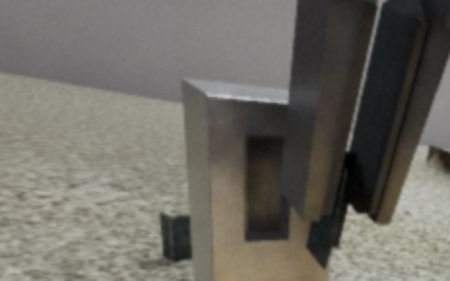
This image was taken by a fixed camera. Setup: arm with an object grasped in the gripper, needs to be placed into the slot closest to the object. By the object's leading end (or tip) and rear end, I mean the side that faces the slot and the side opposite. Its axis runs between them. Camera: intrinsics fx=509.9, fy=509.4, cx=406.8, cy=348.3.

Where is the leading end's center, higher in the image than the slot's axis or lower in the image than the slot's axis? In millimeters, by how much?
2.2 mm higher
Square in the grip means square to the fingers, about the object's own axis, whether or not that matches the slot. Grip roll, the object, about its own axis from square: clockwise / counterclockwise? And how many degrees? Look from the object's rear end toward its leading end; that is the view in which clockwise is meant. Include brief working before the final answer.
Across its leading end, its midline runs from [321, 245] to [341, 150]
Square in the fingers, that would run from [321, 245] to [341, 150]
So it's rolled about 0°
=> 0 degrees
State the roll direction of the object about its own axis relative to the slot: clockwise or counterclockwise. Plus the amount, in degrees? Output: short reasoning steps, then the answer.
Across its leading end, its midline runs from [321, 245] to [341, 150]
Matched to the slot, that would run from [324, 245] to [337, 149]
So it's rolled about 4° clockwise
=> 4 degrees clockwise
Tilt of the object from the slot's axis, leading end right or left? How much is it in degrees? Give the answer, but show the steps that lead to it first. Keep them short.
Leading end at [330, 200]
10 mm back along its center line: [348, 218]
If it were straight, that would be at [349, 213]
The difference has a component of 1.4 px left
At about 3.92 px/mm, that's 1.4 / 3.92 = 0.4 mm
Its rear end leans asin(0.4 / 10) = 2° that way, so its leading end points right
=> 2 degrees right
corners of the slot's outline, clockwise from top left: [244, 134], [293, 137], [288, 239], [245, 241]
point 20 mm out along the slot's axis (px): [297, 216]
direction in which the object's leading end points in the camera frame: [-0.50, -0.61, 0.62]
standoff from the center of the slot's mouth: 20.5 mm
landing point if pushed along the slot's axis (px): [298, 176]
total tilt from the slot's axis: 6 degrees
